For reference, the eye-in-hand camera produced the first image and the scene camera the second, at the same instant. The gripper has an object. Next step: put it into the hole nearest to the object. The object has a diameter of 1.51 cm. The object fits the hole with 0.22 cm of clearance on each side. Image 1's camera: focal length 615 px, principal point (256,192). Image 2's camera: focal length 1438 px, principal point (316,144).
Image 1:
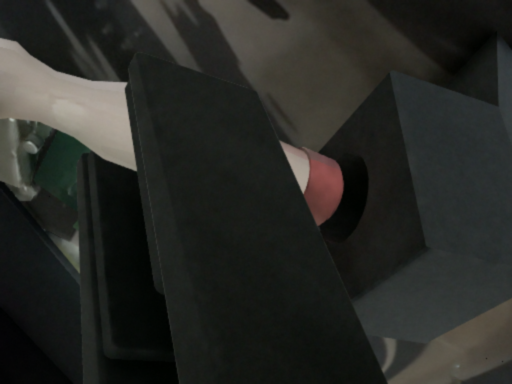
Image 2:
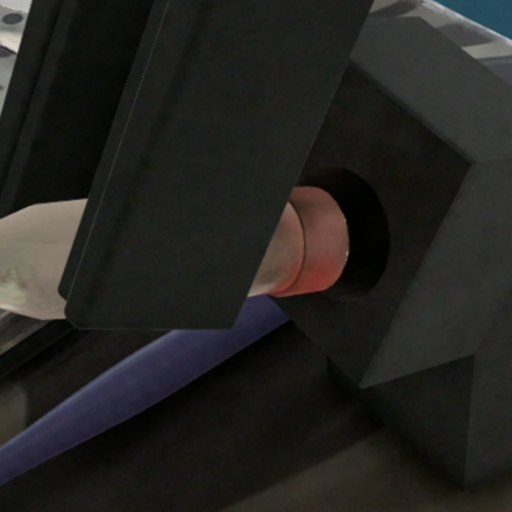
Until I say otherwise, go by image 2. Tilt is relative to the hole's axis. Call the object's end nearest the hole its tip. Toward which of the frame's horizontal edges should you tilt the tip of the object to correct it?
Toward the top edge

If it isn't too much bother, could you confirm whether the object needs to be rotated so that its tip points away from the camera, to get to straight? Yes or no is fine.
Yes
